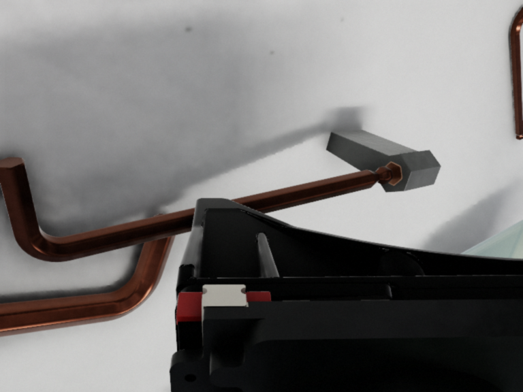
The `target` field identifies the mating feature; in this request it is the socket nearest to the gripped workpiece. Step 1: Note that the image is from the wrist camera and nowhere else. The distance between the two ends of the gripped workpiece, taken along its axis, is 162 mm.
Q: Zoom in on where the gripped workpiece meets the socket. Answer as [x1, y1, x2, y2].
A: [330, 130, 430, 230]
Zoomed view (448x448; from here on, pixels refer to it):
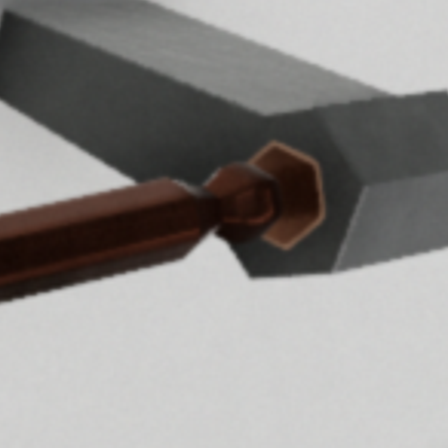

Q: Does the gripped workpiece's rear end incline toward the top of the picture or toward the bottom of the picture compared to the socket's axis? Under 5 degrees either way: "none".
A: none

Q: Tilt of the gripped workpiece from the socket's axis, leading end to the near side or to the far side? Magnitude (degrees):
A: 16.5 degrees to the near side

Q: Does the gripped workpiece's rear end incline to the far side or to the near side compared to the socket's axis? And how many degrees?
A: 16.5 degrees to the far side
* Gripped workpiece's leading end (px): x=269, y=197
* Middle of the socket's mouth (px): x=279, y=195
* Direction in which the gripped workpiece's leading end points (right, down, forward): [0.89, -0.19, 0.42]
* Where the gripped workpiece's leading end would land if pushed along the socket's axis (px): x=278, y=195
